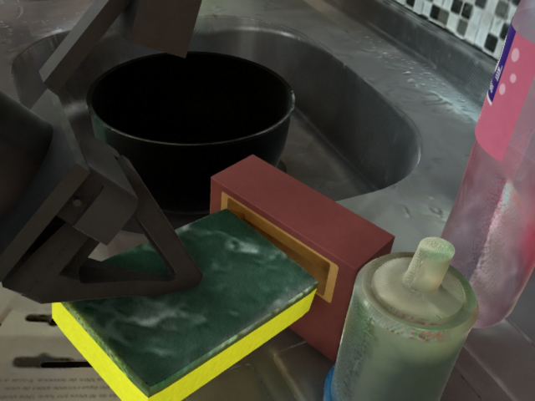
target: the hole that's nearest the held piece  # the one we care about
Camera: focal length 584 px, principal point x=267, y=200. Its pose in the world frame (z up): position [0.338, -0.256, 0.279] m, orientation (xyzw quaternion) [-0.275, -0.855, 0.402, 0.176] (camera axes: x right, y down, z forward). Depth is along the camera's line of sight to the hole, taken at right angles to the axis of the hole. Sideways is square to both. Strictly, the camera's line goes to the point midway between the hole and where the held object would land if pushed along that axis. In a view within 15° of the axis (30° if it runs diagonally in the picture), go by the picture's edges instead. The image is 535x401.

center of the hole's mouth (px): x=274, y=245
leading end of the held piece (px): x=267, y=257
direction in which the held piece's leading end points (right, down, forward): [0.68, -0.30, 0.67]
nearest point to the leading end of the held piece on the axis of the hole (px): x=270, y=247
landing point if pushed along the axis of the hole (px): x=270, y=254
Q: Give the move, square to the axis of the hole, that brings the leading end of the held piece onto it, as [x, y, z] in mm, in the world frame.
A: [-0.3, 1.6, 8.5]
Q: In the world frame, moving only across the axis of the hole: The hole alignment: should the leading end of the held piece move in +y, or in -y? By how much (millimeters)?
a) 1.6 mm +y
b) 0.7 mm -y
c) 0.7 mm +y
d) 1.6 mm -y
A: a
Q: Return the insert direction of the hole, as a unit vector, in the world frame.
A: [-0.98, -0.18, 0.00]
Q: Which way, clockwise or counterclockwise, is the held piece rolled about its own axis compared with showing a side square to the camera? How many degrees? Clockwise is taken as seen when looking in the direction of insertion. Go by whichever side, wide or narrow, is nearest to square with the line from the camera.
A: 33.1° counterclockwise
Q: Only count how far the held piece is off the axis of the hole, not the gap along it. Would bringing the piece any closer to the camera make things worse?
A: No
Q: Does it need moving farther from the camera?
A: No.
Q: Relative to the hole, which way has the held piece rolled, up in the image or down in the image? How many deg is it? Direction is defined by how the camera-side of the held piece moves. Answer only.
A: 3.9° down
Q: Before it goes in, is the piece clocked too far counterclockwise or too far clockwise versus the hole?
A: clockwise
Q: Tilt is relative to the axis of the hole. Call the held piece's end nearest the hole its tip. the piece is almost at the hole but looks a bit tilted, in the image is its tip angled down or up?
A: its tip is angled down.
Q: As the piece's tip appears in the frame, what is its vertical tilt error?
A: Tip tilted down
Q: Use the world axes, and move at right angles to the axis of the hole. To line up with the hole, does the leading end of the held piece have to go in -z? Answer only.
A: no
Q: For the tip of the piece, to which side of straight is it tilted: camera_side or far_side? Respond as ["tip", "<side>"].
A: ["tip", "far_side"]
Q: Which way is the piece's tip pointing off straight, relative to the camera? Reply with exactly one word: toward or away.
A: away
